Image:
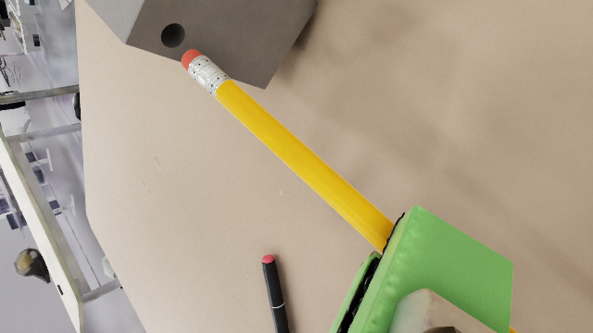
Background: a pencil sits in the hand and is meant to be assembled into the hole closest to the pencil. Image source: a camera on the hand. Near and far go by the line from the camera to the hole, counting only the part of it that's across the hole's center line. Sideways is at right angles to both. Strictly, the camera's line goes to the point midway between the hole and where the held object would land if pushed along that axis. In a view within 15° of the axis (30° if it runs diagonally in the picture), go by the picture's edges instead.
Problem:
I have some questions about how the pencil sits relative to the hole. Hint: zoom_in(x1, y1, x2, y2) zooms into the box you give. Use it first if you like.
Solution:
zoom_in(120, 0, 280, 160)
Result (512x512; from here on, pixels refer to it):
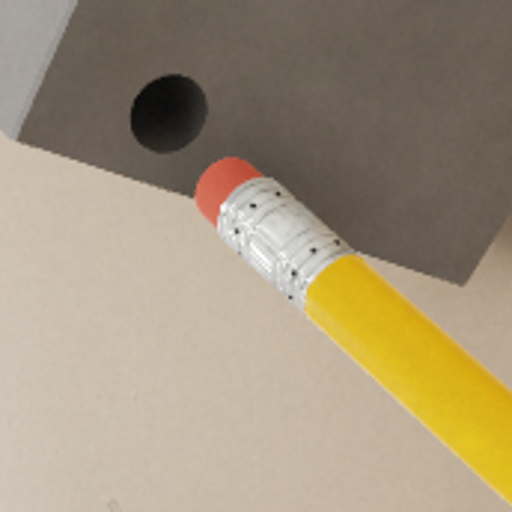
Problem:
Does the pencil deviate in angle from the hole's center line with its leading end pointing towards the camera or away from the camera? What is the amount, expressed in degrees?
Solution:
7° towards
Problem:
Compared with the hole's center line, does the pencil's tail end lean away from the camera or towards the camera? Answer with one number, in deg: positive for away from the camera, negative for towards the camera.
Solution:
7
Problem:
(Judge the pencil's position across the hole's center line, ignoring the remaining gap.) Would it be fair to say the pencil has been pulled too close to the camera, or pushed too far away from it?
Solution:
pulled
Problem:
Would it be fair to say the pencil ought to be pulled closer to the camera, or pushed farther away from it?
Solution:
pushed
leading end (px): (221, 185)
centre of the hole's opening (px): (169, 114)
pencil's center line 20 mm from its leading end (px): (360, 311)
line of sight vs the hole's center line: 39°
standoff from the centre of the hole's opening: 16 mm
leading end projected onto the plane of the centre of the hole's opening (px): (136, 102)
